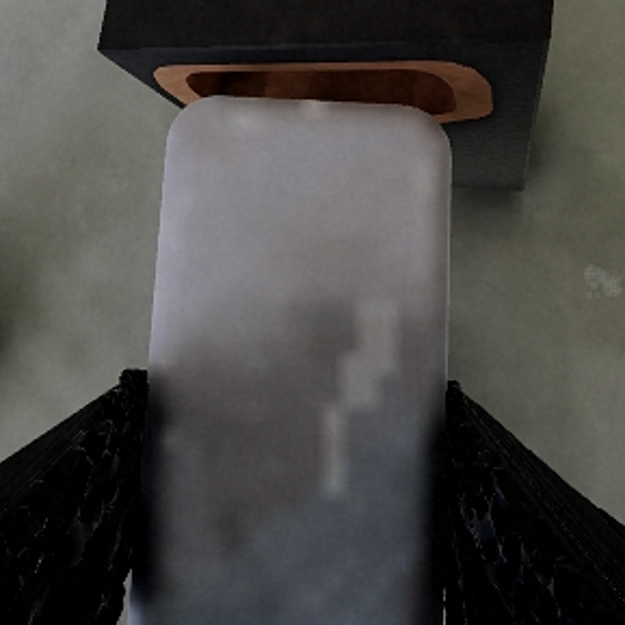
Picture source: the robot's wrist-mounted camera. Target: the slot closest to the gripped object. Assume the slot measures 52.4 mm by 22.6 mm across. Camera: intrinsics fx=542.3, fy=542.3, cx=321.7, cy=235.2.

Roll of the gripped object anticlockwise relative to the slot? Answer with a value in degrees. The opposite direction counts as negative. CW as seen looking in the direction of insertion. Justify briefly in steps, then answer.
Across its leading end, its midline runs from (198, 101) to (425, 112)
Matched to the slot, that would run from (211, 114) to (426, 98)
So it's rolled about 19° clockwise
So: -19

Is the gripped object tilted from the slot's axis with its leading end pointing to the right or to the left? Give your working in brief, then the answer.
Leading end at (312, 107)
50 mm back along its center line: (298, 386)
If it were straight, that would be at (272, 384)
The difference has a component of 25.3 px to the right
At about 5.81 px/mm, that's 25.3 / 5.81 = 4.4 mm
Its back end leans asin(4.4 / 50) = 5° that way, so its leading end points to the left
So: left

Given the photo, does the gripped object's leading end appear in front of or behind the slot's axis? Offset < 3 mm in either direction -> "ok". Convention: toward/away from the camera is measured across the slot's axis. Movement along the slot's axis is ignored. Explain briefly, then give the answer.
Leading end at (312, 107), slot at (316, 96)
Gap along the axis ≈ 4.1 mm
Pushed straight in, it lands at (315, 85)
Its miss has a component of 10.7 px toward the viewer
Scale that way ≈ 2.03 px/mm
Offset = 10.7 / 2.03 = 5.3 mm
So: in front

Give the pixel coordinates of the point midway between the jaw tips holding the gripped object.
(297, 406)

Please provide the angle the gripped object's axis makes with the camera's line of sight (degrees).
70

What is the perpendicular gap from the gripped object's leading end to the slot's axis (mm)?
5.3
